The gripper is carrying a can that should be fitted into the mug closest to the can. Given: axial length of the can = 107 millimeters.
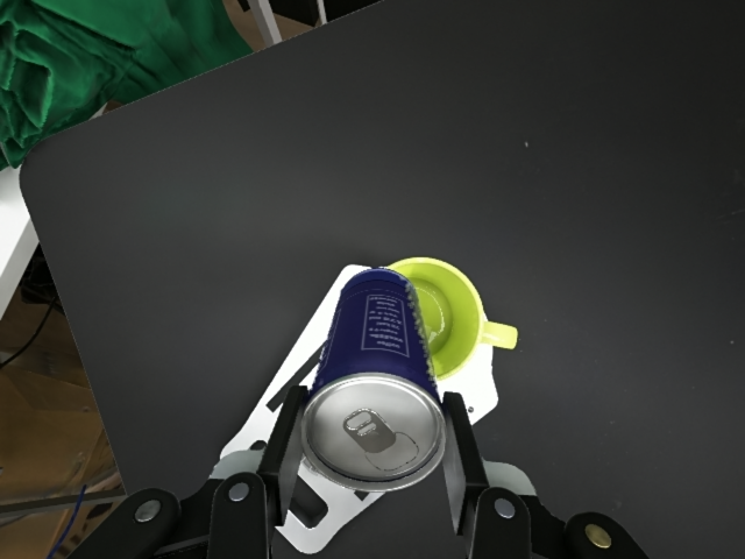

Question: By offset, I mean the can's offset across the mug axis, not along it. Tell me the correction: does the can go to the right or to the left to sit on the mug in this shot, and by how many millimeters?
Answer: To the right, 29.0 millimeters
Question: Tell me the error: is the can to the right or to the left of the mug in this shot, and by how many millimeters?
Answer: To the left, 29.0 millimeters
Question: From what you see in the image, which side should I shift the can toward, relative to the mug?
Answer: The right
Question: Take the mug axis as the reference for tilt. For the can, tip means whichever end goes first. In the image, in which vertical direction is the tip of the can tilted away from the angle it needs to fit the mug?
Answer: Up
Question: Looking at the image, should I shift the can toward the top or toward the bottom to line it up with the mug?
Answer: Shift it toward the bottom of the image.
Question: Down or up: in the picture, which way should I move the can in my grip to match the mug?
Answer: down
